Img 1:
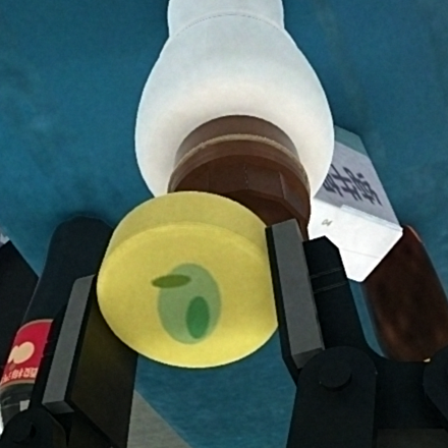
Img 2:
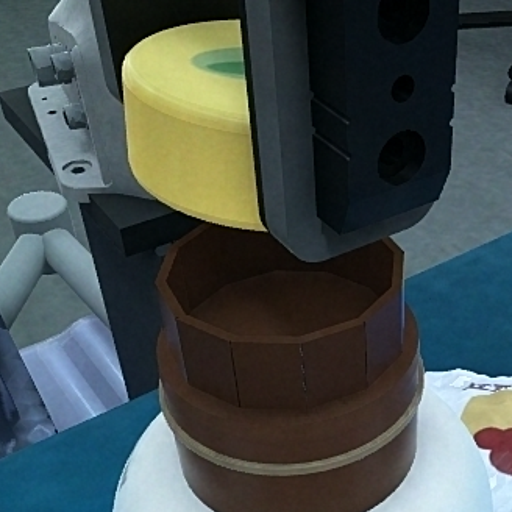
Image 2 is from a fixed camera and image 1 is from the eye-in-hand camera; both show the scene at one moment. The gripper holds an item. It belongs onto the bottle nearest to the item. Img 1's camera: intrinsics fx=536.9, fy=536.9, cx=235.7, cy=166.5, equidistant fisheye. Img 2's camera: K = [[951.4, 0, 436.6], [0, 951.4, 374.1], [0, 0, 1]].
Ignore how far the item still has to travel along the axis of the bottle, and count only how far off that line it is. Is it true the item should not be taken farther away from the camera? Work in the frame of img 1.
No
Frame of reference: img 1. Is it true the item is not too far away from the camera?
Yes
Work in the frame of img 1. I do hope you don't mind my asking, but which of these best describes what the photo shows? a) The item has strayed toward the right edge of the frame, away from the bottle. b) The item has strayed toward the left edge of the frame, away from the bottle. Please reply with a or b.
b
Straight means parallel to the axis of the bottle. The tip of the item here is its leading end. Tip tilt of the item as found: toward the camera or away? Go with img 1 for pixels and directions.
As found, the tip is tilted 6° away from the camera.
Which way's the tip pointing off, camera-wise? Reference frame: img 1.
Away from the camera.
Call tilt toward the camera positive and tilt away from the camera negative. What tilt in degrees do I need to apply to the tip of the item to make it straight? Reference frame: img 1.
+6°
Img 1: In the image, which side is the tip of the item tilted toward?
Right
